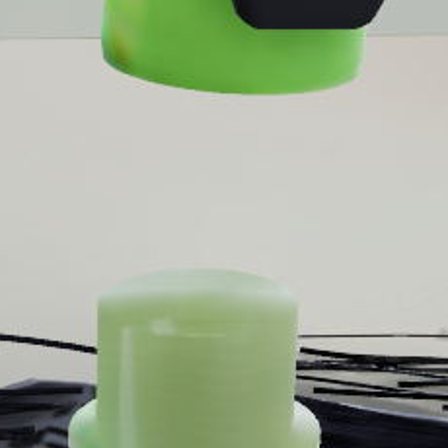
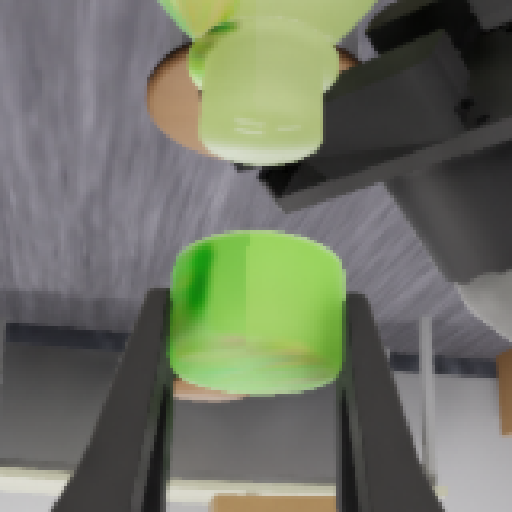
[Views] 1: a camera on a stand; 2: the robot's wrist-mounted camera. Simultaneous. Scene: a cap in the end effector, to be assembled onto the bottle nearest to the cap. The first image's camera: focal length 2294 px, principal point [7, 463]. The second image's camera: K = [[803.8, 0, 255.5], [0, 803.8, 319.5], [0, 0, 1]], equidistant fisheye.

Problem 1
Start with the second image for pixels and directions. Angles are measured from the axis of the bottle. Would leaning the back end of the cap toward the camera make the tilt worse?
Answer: Yes
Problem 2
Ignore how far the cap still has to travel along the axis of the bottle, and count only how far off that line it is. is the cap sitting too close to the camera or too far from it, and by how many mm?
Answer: too close to the camera, 3.3 mm
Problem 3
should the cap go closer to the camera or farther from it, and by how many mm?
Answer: farther from the camera, 3.3 mm
